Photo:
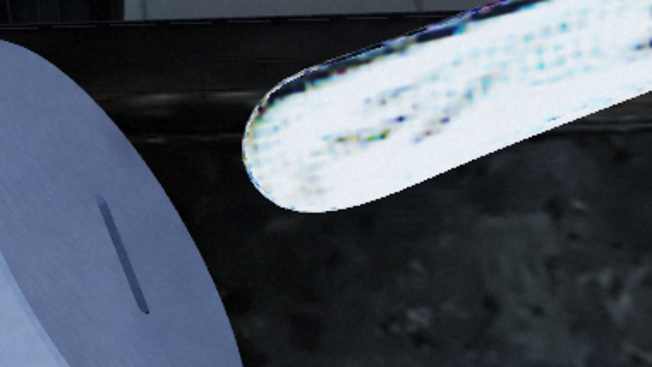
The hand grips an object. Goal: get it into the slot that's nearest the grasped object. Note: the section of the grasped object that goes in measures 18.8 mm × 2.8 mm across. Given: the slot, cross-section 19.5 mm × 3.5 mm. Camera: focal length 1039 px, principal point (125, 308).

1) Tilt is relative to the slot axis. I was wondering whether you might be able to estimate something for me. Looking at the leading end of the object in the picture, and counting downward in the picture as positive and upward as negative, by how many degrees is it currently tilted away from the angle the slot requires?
-10.6°

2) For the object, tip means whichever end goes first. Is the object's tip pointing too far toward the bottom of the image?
No

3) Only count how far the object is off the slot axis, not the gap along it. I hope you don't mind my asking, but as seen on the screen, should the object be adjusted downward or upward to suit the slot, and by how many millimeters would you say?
Downward, 2 mm

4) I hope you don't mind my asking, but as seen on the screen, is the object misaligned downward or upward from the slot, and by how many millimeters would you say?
Upward, 2 mm

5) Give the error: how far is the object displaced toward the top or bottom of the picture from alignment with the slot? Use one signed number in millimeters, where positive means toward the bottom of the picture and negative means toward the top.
-2 mm
